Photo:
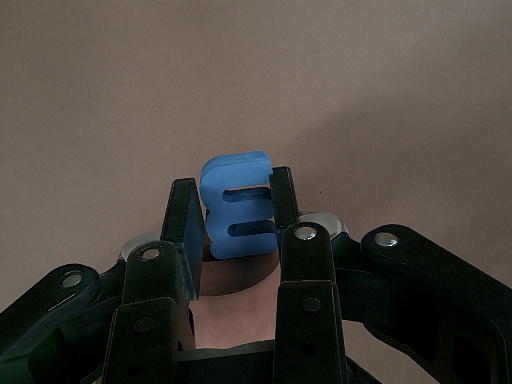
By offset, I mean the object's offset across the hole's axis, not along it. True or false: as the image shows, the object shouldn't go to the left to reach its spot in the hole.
False

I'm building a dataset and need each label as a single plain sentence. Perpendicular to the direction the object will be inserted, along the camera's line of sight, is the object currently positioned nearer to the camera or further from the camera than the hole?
It is positioned nearer to the camera.

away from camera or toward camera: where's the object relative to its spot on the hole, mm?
toward camera, 2.1 mm

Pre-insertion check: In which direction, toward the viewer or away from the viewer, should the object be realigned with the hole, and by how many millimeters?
Away from the viewer, 2.1 mm
